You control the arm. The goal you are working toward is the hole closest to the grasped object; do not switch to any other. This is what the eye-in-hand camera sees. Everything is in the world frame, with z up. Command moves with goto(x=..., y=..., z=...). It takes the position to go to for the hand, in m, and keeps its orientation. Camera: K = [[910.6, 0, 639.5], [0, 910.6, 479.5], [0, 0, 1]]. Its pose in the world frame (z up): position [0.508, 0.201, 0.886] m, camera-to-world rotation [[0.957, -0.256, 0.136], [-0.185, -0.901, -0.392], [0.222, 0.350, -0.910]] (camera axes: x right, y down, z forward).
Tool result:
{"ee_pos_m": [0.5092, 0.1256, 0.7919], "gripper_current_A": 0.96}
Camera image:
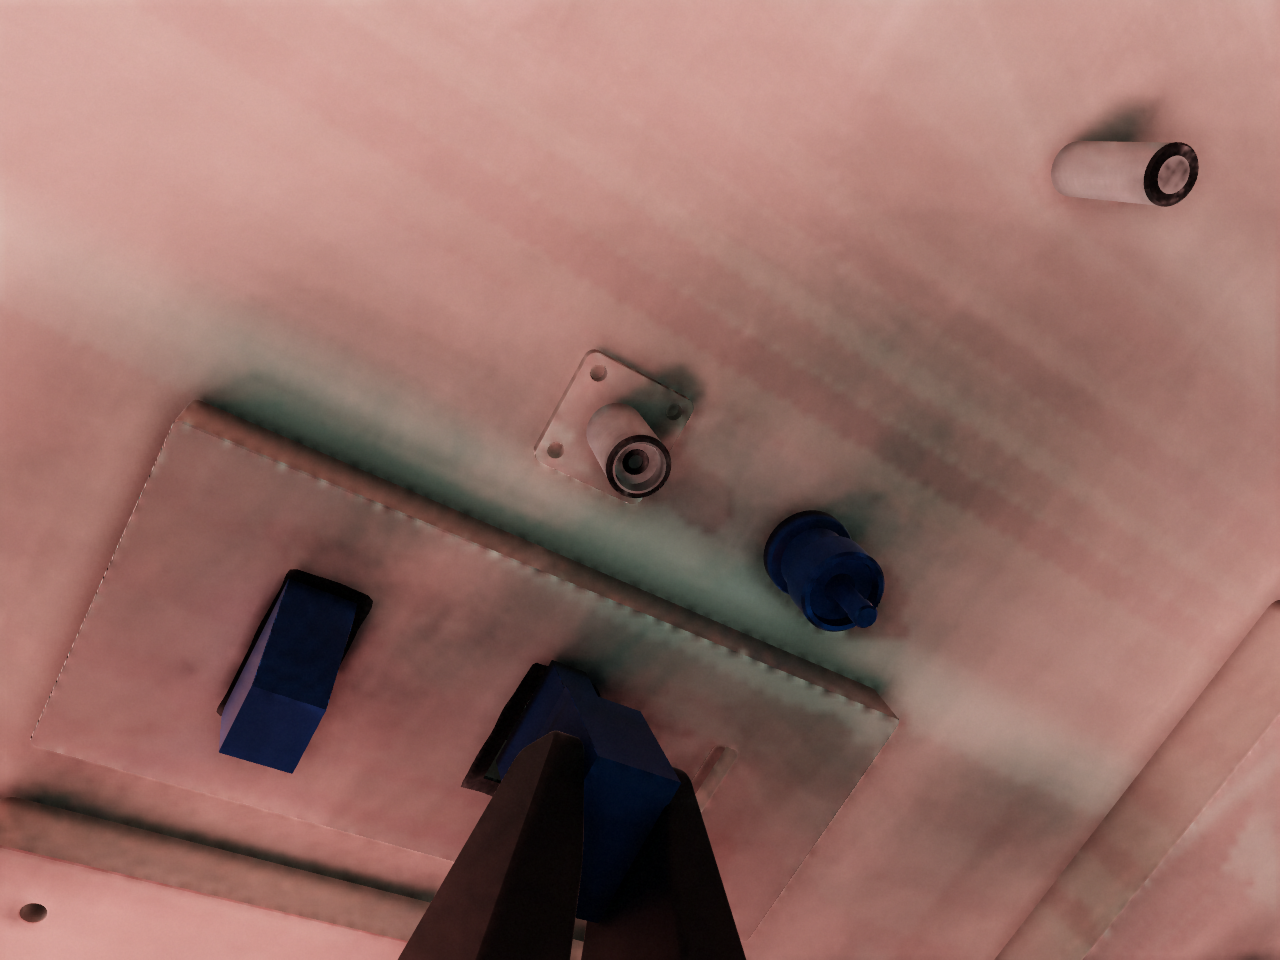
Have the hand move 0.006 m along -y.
goto(x=0.5092, y=0.1196, z=0.7919)
